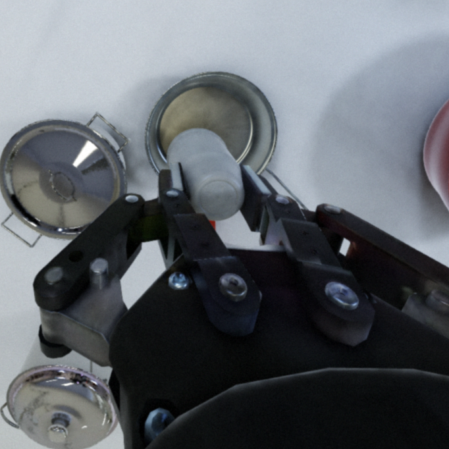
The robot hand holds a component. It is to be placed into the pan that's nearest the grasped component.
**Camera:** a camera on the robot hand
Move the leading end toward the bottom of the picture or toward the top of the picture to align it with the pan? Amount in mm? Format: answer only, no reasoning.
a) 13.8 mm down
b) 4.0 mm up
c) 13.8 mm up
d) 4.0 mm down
c
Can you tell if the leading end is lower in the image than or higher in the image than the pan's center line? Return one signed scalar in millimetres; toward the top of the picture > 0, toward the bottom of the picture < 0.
-13.8
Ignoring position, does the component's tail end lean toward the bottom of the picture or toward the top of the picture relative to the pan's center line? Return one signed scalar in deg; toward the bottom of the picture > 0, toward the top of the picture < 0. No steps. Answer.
-1
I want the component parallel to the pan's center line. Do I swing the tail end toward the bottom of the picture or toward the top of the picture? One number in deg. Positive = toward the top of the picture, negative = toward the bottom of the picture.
-1
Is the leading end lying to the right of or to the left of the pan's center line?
Left
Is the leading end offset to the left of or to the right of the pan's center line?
Left
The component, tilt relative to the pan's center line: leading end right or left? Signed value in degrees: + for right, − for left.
0
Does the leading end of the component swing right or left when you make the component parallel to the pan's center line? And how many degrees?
0 degrees
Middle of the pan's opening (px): (210, 139)
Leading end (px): (196, 157)
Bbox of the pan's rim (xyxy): [147, 75, 273, 196]
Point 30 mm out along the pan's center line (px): (219, 150)
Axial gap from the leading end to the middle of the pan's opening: 2.4 mm
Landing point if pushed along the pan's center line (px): (196, 156)
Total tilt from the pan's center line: 1 degree
